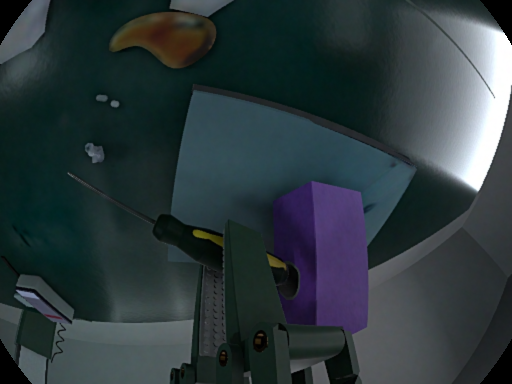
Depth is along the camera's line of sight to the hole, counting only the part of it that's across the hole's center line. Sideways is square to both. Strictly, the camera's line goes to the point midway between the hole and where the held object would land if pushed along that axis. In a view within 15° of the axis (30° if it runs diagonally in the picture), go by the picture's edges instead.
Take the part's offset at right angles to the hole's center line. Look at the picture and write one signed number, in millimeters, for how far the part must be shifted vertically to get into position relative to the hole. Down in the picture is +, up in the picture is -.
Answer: +4.3 mm
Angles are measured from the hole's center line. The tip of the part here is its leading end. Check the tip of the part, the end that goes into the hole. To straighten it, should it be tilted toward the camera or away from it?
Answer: Toward the camera
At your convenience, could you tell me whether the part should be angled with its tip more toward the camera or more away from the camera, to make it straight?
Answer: Toward
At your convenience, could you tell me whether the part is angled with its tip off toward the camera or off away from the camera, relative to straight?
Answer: Away
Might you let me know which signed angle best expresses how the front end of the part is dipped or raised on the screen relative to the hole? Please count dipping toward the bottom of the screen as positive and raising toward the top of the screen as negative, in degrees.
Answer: +17.7°
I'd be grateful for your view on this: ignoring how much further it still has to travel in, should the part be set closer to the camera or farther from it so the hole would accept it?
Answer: farther
